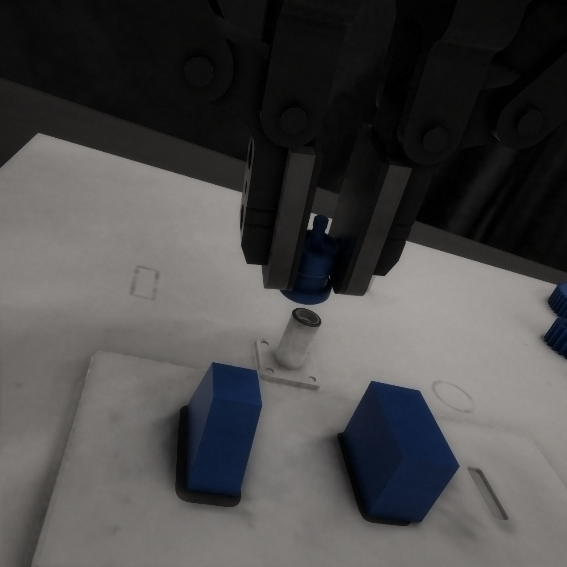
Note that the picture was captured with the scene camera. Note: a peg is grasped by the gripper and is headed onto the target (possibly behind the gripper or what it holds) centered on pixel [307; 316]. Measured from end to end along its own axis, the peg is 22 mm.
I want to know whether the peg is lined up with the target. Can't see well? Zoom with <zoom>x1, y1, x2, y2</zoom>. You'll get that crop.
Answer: <zoom>250, 210, 400, 360</zoom>
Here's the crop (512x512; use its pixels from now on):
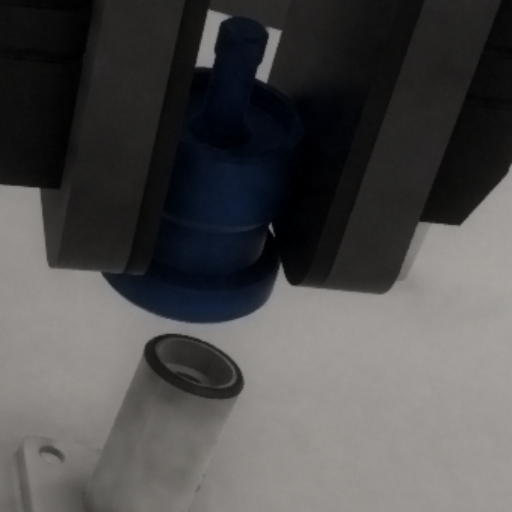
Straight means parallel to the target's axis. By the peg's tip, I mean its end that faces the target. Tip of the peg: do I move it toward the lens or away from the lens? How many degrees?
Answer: Toward the lens, 11°
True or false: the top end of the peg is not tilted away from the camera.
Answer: True
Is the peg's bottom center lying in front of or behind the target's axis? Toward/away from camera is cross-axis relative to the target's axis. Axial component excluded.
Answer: behind
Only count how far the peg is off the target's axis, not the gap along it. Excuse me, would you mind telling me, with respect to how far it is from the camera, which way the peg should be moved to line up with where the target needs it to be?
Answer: Nearer the camera
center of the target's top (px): (196, 361)
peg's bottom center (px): (183, 270)
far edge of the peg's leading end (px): (202, 223)
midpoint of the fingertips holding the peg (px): (221, 132)
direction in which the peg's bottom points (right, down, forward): [-0.18, 0.80, 0.58]
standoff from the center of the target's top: 5.9 mm
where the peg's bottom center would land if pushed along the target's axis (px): (157, 332)
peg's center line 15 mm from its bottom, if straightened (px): (253, 104)
